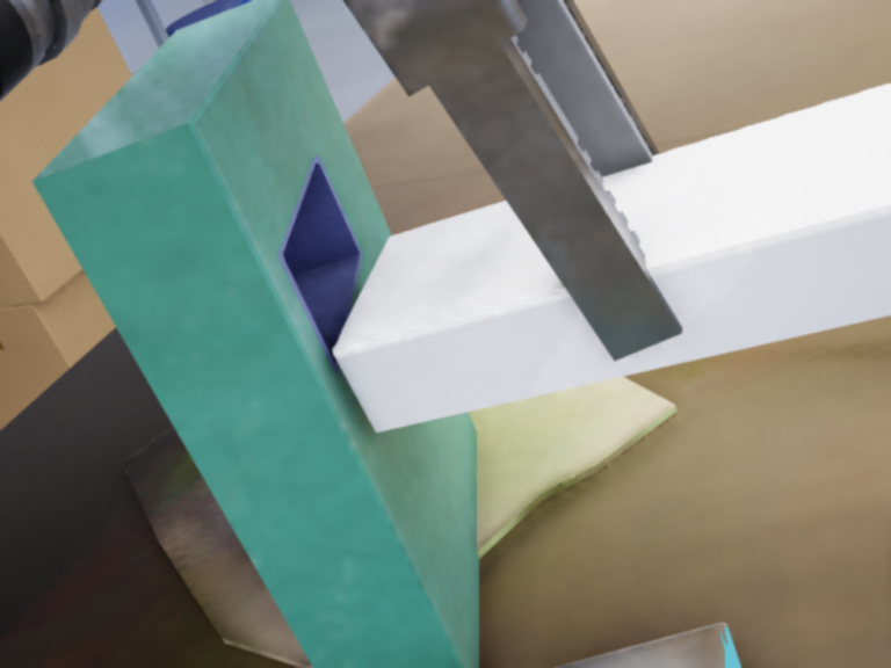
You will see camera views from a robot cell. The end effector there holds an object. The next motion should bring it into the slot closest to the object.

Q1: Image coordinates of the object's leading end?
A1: [379, 327]
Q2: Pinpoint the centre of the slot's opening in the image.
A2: [325, 254]
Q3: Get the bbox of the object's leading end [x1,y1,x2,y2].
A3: [328, 234, 421, 433]
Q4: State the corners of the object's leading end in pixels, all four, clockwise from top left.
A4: [384, 234], [421, 309], [373, 433], [328, 350]
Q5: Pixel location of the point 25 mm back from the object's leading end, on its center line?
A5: [496, 295]
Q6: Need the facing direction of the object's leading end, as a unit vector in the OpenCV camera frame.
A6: [-0.90, 0.24, 0.36]
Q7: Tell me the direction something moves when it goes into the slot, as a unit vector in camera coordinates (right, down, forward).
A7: [-0.94, 0.30, 0.19]
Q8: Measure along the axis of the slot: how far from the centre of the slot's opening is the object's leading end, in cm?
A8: 0.57 cm
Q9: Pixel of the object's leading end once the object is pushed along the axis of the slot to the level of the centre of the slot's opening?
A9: [352, 336]
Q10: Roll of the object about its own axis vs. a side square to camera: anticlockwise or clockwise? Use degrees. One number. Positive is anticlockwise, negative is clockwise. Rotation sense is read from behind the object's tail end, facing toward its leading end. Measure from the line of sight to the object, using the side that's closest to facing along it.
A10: 27
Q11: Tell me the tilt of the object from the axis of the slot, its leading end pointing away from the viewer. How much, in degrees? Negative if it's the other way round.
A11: 10
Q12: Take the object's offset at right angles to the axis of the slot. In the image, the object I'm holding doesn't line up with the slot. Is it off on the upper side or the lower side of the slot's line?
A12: lower
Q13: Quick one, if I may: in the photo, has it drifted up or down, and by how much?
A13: Down, 17.0 mm
